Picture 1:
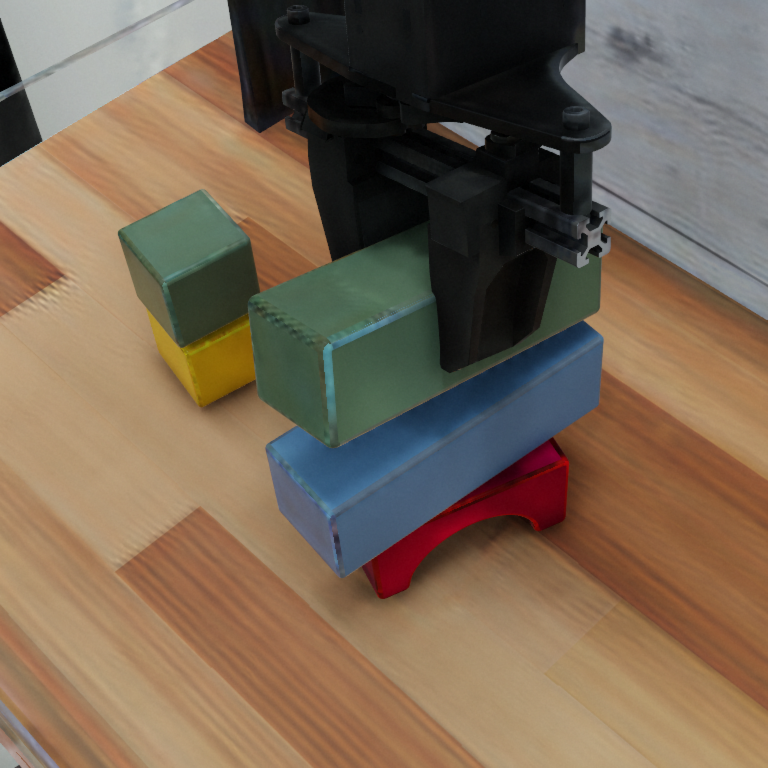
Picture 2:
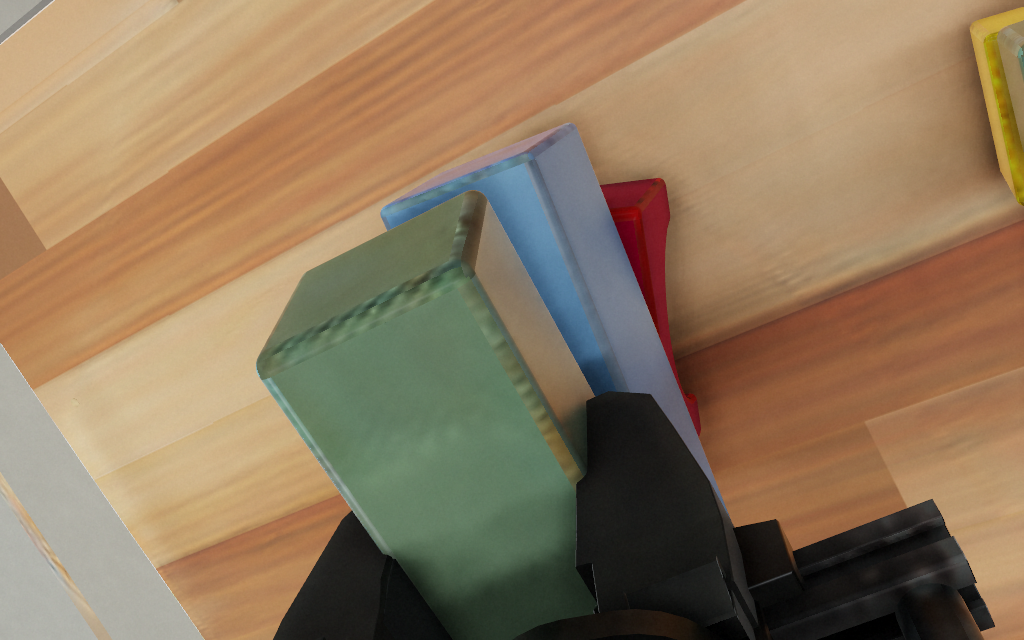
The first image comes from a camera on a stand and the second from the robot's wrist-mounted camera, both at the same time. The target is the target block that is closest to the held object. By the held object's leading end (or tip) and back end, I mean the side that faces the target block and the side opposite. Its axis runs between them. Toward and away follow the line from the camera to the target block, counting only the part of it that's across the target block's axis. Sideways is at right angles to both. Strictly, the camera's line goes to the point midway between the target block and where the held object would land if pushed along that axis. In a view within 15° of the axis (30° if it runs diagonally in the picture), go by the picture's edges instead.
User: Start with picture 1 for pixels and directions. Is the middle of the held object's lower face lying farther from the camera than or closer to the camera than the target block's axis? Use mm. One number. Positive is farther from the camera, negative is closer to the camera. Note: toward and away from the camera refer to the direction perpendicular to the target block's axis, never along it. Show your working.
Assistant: Picture 1: leading end at (435, 355), target block at (436, 389)
Picture 2: leading end at (527, 460), target block at (552, 423)
Let g be the gap along the axis, d the offset away from picture 1's camera, and s the offset to the right in picture 1
s ≈ 0.2 mm
In picture 1 it looks 8.3 mm out along the axis: 0.64 g + 0.77 d = 8.3
In picture 2 it looks -0.3 mm across the axis (right is positive): 0.96 d + 0.27 s = -0.3
Solving: g = 13.4 mm, d = -0.4 mm
=> -0.4

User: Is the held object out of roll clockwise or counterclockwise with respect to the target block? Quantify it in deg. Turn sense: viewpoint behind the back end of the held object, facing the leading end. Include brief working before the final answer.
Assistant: Across its leading end, its midline runs from (292, 426) to (560, 292)
Matched to the target block, that would run from (288, 423) to (565, 295)
So it's rolled about 2° counterclockwise
=> 2° counterclockwise

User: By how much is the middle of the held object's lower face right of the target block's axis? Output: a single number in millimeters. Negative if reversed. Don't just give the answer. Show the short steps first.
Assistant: Leading end at (435, 355), target block at (436, 389)
Gap along the axis ≈ 13.5 mm
Pushed straight on, it lands at (437, 390)
Its miss has a component of 0.7 px right
Scale that way ≈ 3.93 px/mm
Offset = 0.7 / 3.93 = 0.2 mm
=> 0.2

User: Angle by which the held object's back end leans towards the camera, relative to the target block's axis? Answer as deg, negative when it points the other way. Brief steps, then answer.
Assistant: If it were straight, the held object would be seen about 41° from end-on
It's seen about 58° from end-on
Its back end leans 58 - 41 = 17° farther from the camera, so its leading end points closer to the camera
=> -17

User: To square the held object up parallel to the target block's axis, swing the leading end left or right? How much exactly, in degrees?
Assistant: 1° right
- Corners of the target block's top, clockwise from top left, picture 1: (261, 445), (528, 274), (604, 335), (331, 520)
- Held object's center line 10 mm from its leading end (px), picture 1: (433, 321)
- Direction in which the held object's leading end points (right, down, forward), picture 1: [0.06, 0.83, 0.55]
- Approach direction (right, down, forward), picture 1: [0.07, 0.64, 0.76]
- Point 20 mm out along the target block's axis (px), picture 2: (517, 480)
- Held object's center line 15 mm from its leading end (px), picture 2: (525, 517)
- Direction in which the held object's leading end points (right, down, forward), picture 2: [0.03, -0.43, 0.90]
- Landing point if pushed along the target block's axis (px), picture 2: (550, 423)
